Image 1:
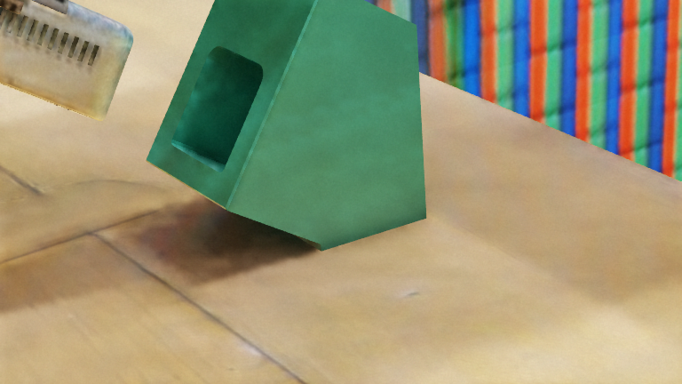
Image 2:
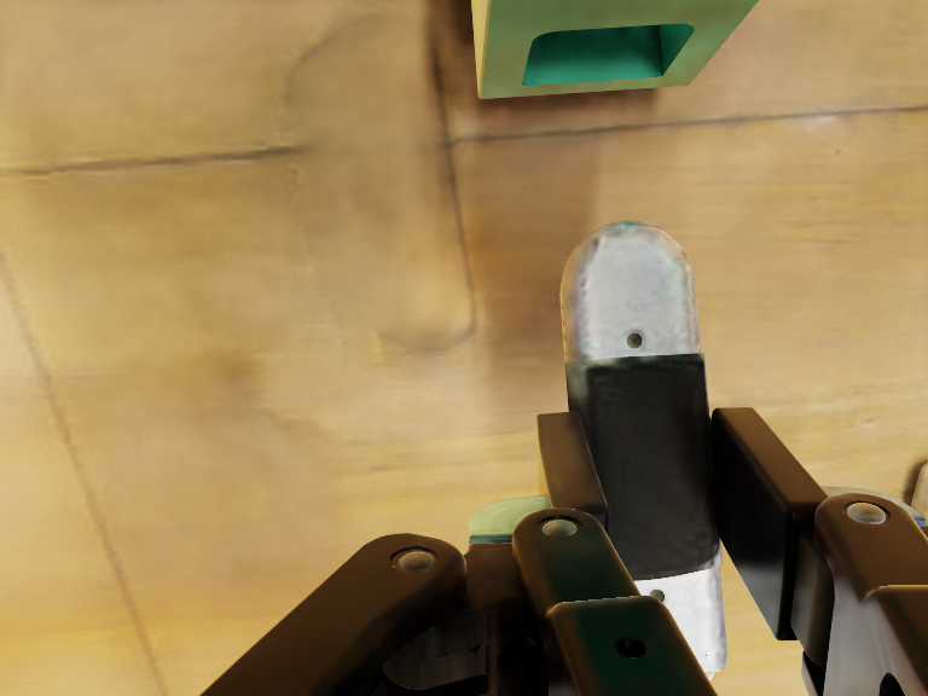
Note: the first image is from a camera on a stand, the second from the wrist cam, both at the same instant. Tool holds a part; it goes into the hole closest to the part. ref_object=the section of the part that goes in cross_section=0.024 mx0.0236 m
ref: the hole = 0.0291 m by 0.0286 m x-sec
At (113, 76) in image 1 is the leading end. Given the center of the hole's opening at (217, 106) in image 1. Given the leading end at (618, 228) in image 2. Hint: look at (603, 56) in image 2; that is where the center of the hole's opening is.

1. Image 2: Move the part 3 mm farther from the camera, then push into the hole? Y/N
No. That move goes the wrong way. Twist the part 6° clockwise, as seen from its back end. Move the part 3 mm closer to the camera. Then guide it straight in.

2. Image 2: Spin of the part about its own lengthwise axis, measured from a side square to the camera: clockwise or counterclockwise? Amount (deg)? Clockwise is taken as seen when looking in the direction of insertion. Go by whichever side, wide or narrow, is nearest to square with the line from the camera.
5° clockwise

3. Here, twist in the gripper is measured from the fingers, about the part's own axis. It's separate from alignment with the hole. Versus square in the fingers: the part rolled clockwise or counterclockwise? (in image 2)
counterclockwise
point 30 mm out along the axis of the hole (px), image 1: (122, 68)
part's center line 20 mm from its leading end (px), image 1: (46, 49)
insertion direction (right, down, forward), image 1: [0.75, 0.29, 0.60]
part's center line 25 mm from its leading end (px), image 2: (630, 361)
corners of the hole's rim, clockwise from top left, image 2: (533, 32), (701, 21), (662, 77), (520, 86)
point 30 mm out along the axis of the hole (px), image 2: (615, 217)
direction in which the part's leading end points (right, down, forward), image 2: [-0.08, -1.00, 0.03]
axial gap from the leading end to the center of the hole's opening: 32 mm
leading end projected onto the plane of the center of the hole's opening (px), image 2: (606, 61)
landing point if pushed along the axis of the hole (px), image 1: (215, 116)

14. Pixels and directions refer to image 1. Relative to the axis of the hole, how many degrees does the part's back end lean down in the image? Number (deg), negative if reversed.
0

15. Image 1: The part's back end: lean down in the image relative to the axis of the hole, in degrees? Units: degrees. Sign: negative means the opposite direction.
0
